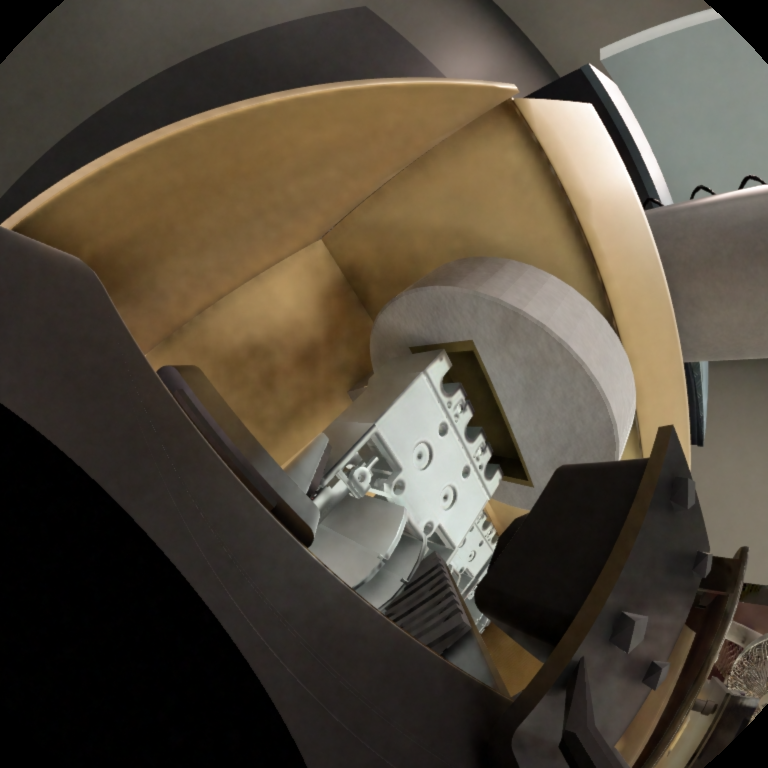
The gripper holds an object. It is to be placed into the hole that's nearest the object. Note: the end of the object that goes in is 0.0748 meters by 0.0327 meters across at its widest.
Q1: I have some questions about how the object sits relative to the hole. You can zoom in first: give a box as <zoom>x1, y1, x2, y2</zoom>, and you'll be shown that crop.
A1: <zoom>180, 160, 580, 560</zoom>
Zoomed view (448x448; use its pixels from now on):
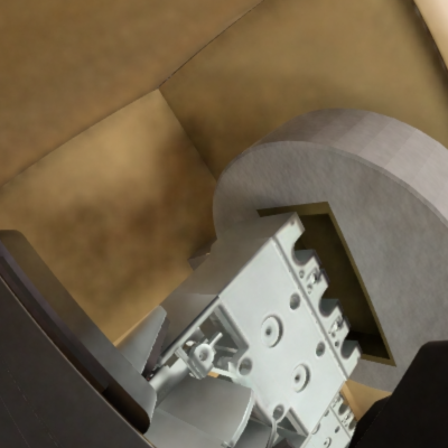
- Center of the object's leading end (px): [303, 290]
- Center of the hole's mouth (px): [331, 292]
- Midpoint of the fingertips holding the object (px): [203, 409]
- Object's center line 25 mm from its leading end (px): [271, 331]
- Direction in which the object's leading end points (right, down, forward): [0.60, -0.59, 0.54]
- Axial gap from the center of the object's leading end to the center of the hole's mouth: 4 mm
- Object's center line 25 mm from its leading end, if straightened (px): [267, 330]
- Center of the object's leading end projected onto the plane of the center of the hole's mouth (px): [308, 283]
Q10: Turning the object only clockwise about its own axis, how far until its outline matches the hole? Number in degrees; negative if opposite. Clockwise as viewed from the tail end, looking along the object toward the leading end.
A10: 0
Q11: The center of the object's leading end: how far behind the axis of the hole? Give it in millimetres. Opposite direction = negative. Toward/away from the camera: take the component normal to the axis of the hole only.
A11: 6
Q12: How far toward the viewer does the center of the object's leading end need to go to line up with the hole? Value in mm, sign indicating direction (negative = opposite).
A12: 6
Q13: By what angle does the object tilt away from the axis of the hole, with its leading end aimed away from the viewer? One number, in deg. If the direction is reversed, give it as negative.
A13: 5
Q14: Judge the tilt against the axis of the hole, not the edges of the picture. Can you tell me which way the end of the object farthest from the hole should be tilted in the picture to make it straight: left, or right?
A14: Left
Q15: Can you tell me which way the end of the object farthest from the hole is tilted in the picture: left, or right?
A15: Right
